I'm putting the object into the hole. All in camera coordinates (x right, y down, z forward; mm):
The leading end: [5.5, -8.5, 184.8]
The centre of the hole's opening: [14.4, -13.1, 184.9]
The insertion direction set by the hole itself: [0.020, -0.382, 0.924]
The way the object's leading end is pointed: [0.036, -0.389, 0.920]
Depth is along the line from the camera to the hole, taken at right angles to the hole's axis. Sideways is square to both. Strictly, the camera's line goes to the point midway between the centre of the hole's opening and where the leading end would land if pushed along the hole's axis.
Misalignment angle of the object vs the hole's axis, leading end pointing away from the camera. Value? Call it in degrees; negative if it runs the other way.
0
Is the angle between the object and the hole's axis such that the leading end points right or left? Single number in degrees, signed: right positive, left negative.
1
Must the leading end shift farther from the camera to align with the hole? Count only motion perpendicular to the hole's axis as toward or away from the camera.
No
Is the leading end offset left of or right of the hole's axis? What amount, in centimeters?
Left, 0.9 cm
